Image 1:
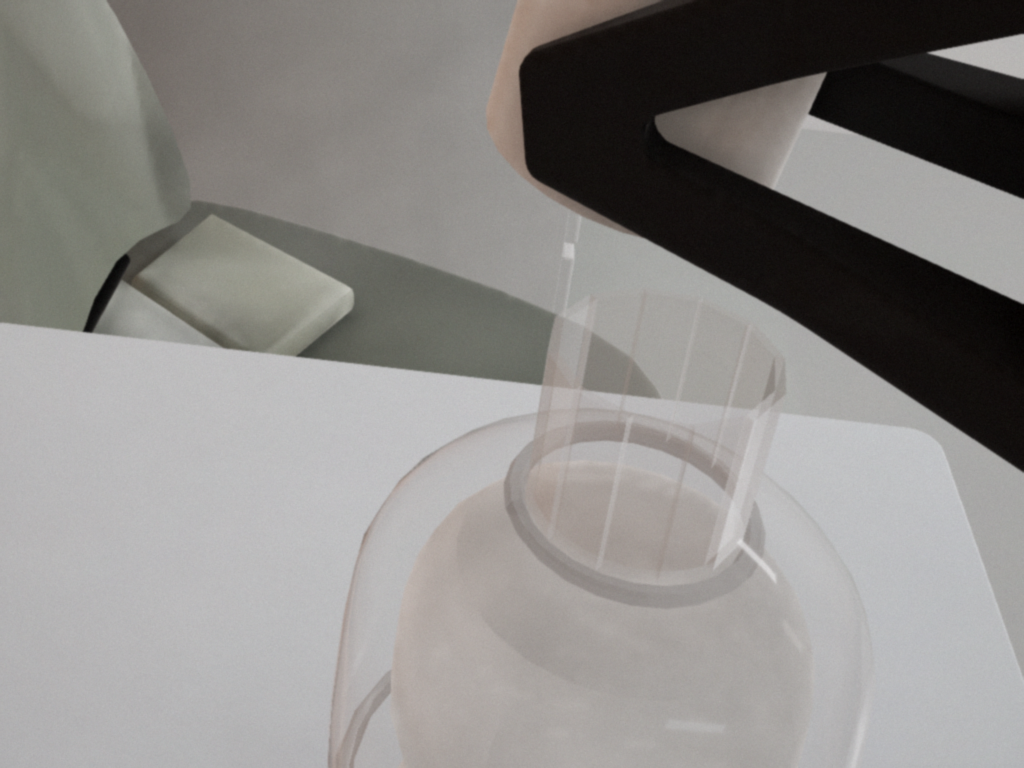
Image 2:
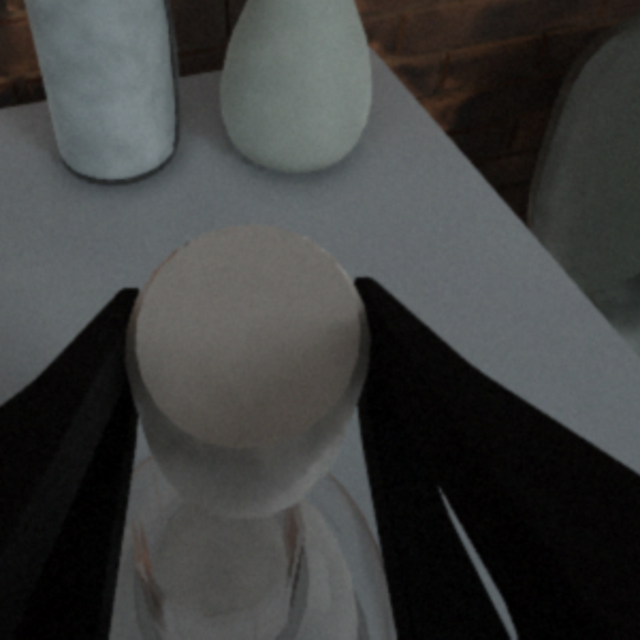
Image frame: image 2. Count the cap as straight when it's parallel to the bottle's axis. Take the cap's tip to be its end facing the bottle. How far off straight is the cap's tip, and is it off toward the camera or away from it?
10°, away from the camera
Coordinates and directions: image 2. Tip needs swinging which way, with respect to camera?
Toward the camera.
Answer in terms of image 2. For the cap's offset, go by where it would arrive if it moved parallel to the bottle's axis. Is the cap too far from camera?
Yes
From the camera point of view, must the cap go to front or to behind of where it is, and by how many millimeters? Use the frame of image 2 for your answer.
To front, 11.3 mm
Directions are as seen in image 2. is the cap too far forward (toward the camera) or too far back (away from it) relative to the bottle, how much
too far back, 11.3 mm
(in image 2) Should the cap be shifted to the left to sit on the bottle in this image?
Yes
